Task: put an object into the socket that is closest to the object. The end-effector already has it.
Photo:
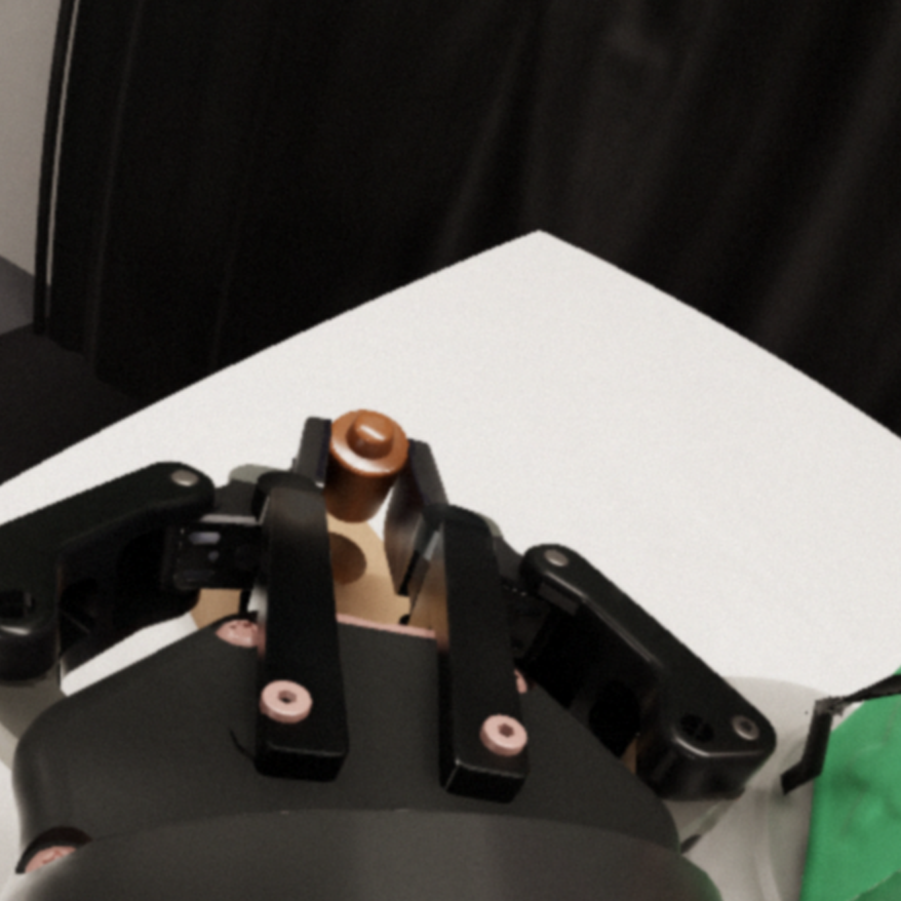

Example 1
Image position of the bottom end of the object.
[350, 496]
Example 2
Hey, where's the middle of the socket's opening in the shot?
[330, 557]
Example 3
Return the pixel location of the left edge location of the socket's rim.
[295, 544]
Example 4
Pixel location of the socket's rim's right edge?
[366, 568]
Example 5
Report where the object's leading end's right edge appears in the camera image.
[381, 506]
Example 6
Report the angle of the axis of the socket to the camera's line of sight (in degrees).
46
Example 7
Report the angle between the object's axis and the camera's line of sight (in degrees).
34
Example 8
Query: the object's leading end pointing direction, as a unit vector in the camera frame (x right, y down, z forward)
[-0.17, 0.55, 0.82]
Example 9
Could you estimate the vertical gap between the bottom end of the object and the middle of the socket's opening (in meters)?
0.0230
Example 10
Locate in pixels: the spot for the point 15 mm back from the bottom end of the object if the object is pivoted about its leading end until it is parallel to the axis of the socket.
[365, 451]
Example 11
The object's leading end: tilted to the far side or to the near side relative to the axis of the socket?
far side
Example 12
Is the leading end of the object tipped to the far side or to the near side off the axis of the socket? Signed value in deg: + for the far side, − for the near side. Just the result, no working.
+17
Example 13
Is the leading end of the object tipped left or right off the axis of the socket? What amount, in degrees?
0°
